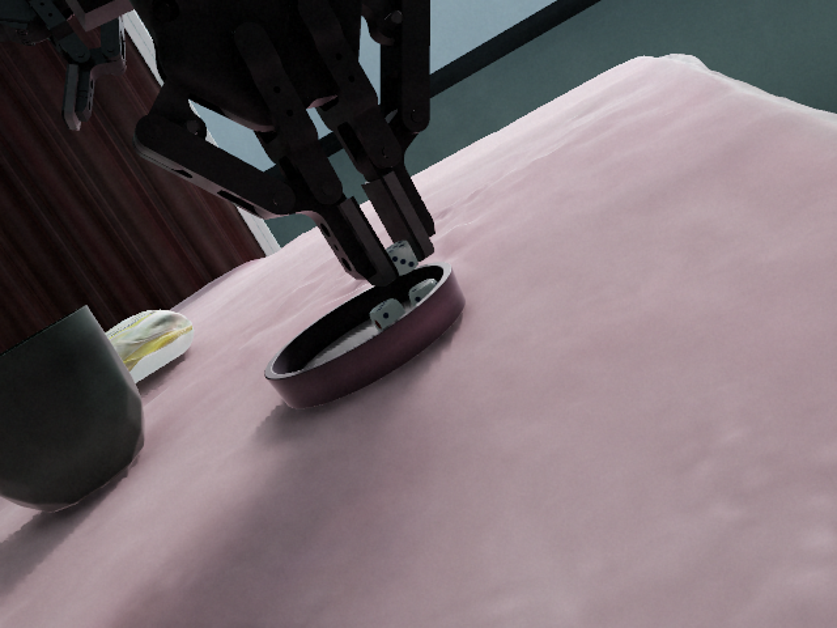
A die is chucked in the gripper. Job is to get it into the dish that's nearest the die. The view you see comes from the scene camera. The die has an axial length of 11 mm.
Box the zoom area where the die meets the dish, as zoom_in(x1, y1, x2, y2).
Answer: zoom_in(180, 50, 670, 540)
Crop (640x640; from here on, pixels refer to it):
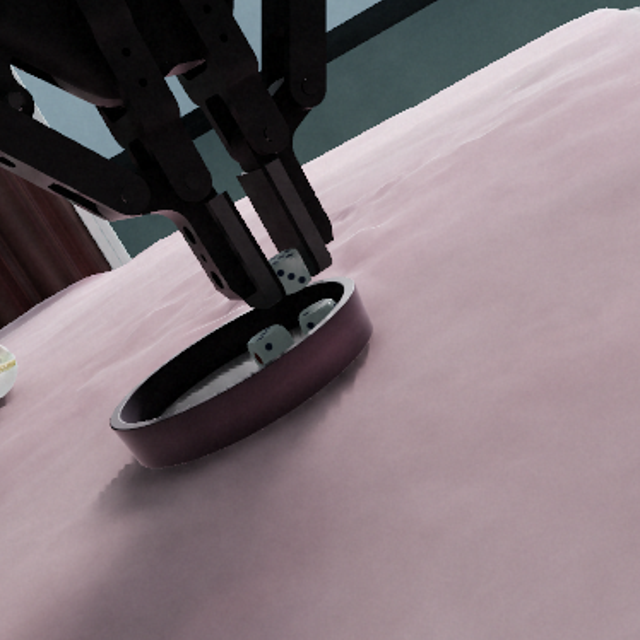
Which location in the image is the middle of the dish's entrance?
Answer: (230, 348)
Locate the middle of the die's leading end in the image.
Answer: (296, 286)
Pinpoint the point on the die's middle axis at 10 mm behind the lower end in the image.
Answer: (282, 259)
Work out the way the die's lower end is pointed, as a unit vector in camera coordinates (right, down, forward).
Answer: [0.43, 0.82, 0.38]
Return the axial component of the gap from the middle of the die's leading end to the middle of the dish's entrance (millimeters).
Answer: 3.6
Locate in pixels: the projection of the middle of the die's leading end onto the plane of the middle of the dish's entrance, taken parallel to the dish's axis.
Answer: (301, 296)
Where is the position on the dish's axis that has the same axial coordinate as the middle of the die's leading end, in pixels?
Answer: (224, 338)
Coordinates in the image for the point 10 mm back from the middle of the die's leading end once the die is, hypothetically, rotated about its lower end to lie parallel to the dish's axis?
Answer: (280, 258)
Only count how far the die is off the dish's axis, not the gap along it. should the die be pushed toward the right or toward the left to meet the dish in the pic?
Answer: toward the left
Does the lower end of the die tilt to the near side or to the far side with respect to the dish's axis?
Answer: Far side
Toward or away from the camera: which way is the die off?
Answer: Away from the camera
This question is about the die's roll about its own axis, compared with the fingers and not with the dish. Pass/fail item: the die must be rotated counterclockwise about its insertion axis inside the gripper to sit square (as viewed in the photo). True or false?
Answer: True
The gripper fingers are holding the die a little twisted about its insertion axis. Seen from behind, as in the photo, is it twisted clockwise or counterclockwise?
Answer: Clockwise
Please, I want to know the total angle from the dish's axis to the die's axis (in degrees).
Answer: 9
